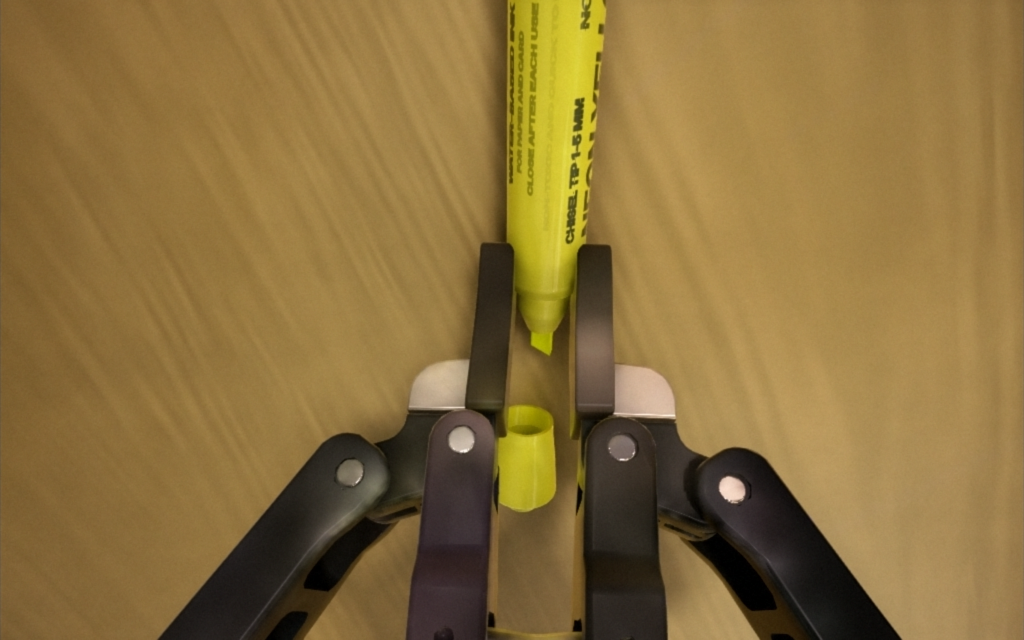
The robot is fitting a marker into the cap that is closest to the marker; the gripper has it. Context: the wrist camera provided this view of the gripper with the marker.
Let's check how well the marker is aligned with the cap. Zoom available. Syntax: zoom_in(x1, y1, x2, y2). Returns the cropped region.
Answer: zoom_in(380, 220, 670, 510)
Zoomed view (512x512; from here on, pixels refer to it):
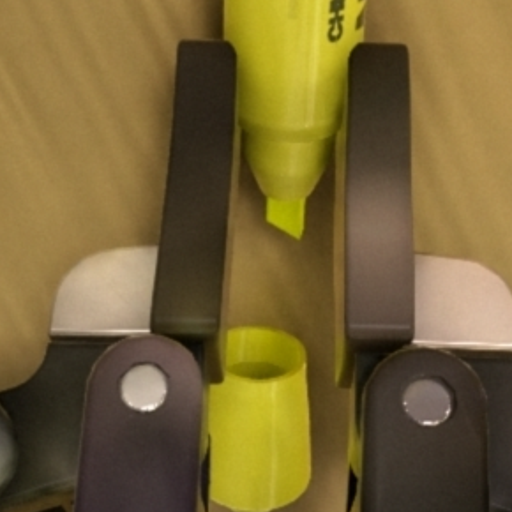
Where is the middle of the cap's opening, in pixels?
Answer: [257, 353]
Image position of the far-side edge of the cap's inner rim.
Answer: [258, 329]
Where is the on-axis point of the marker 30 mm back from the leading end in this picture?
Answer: [300, 40]
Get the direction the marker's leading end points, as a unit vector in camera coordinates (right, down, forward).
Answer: [-0.01, 0.81, 0.58]
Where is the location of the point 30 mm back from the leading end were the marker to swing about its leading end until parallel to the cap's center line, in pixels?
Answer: [303, 23]
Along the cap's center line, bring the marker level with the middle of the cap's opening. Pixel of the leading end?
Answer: [283, 367]
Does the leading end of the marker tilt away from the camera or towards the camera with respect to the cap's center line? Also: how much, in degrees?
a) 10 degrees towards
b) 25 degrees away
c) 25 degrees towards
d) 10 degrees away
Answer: d
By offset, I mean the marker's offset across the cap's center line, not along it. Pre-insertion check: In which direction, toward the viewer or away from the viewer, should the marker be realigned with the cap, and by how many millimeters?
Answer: Away from the viewer, 3 mm
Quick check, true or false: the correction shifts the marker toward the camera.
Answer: False
